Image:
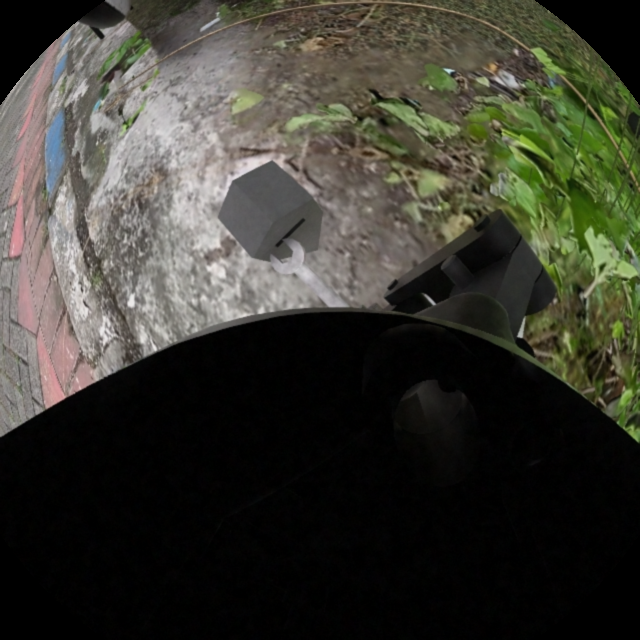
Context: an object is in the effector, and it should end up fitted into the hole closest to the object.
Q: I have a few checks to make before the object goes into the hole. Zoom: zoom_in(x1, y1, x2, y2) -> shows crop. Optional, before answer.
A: zoom_in(220, 200, 350, 330)
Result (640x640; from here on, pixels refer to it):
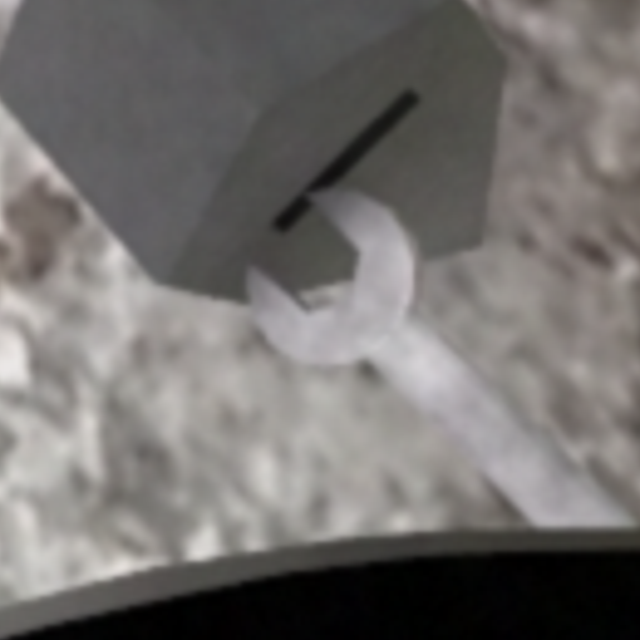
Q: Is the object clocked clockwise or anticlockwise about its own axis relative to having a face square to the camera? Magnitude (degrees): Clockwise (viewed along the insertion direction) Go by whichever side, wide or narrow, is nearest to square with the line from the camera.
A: 12° anticlockwise
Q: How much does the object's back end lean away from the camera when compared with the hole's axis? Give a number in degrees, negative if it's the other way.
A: -3
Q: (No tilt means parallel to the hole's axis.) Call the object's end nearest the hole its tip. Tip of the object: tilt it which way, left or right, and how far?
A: 4° to the right
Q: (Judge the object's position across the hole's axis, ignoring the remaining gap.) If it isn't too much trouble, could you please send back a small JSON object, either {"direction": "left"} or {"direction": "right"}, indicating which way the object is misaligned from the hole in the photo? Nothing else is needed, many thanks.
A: {"direction": "left"}
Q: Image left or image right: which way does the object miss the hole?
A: Image left
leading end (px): [281, 228]
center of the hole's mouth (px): [344, 162]
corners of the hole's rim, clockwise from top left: [265, 228], [408, 87], [422, 99], [284, 235]
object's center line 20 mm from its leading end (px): [387, 330]
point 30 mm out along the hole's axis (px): [498, 328]
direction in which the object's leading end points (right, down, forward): [-0.70, -0.70, 0.12]
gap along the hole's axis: 1 mm
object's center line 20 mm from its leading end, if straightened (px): [381, 339]
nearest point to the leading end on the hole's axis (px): [350, 168]
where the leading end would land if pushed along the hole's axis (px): [276, 222]
